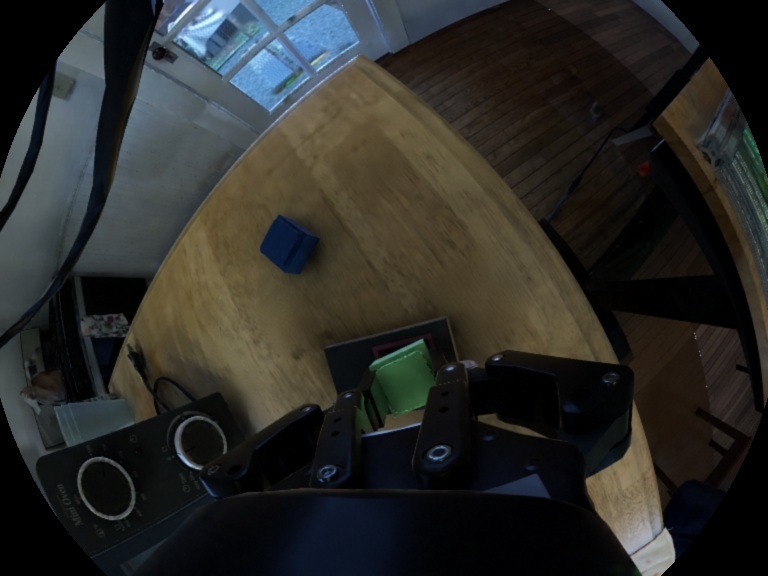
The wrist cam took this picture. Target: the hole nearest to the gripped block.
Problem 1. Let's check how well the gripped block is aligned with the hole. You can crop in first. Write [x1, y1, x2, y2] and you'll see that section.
[350, 300, 470, 420]
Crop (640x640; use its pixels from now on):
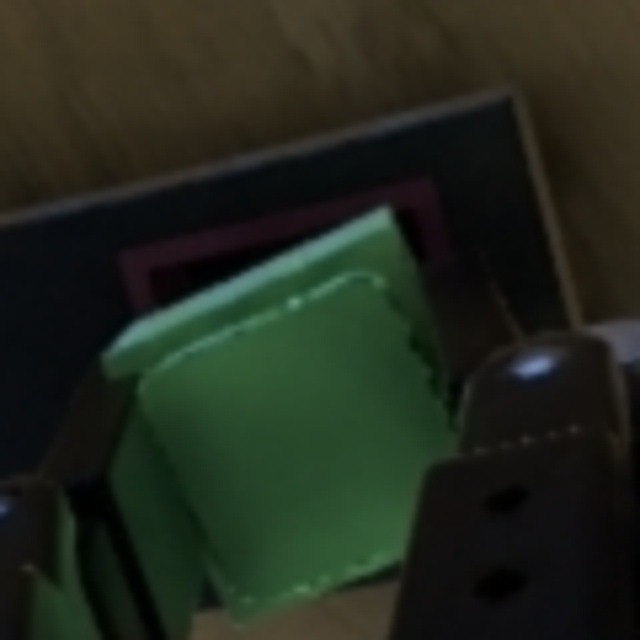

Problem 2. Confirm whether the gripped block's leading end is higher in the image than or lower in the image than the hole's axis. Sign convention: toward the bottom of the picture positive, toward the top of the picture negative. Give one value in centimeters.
+0.04

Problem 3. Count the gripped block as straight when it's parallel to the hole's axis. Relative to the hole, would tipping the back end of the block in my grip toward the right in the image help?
No

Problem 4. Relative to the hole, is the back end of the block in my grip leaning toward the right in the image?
Yes

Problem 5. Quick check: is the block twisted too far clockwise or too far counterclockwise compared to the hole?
counterclockwise

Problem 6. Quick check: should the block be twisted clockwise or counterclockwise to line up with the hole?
clockwise

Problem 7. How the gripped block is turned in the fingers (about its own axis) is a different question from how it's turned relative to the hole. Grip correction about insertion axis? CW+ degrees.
+9°

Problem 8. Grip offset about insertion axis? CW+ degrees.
-9°

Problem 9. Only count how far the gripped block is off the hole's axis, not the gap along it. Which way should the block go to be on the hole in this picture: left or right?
left

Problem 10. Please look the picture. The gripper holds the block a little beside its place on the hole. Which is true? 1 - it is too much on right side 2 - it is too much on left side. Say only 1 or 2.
1

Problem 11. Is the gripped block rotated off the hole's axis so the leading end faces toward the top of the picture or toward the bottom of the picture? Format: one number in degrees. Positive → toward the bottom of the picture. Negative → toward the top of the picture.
+5
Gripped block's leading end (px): [319, 392]
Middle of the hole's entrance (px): [313, 372]
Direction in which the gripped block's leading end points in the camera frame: [0.14, 0.09, 0.99]
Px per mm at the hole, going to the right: 8.6
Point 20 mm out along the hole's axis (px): [274, 427]
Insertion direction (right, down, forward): [0.28, 0.00, 0.96]
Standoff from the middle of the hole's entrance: 0.58 cm
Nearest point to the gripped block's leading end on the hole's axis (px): [302, 387]
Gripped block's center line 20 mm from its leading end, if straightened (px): [279, 451]
